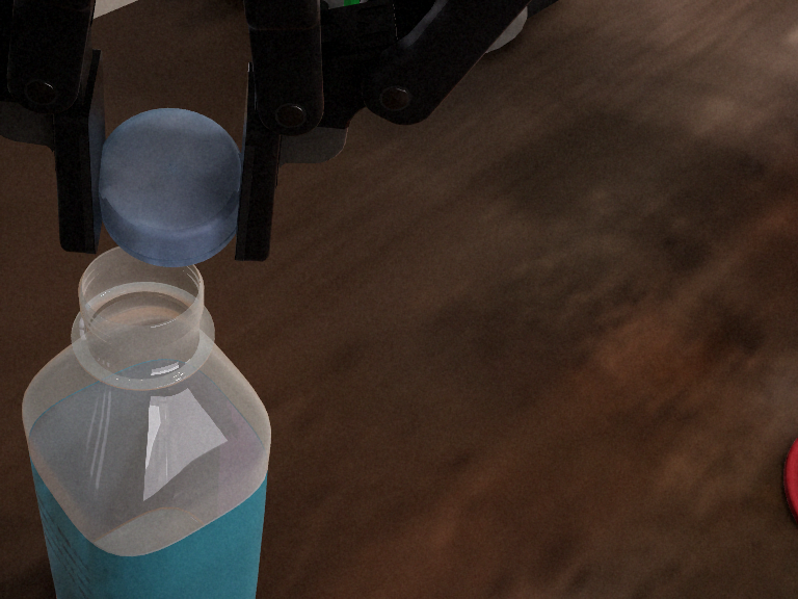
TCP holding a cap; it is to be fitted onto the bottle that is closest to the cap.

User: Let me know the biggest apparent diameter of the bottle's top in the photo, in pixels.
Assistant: 125 px
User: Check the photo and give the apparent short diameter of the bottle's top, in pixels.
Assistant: 88 px
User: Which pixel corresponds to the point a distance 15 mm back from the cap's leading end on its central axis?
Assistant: (171,171)
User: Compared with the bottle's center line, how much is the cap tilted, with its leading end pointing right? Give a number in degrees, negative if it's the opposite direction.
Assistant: 1.3
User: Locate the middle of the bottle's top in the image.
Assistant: (141,284)
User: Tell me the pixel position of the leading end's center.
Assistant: (172,202)
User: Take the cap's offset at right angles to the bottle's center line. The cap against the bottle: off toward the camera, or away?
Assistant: away
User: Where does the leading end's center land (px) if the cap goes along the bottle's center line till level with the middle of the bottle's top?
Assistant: (173,247)
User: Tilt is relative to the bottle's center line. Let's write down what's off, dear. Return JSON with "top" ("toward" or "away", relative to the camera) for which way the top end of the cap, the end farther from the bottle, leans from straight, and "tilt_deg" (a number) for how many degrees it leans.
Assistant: {"top": "toward", "tilt_deg": 22.4}
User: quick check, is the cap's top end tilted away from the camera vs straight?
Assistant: no
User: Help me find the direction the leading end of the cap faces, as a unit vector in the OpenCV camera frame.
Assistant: [-0.17, 0.35, 0.92]
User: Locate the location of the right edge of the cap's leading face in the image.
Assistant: (244,201)
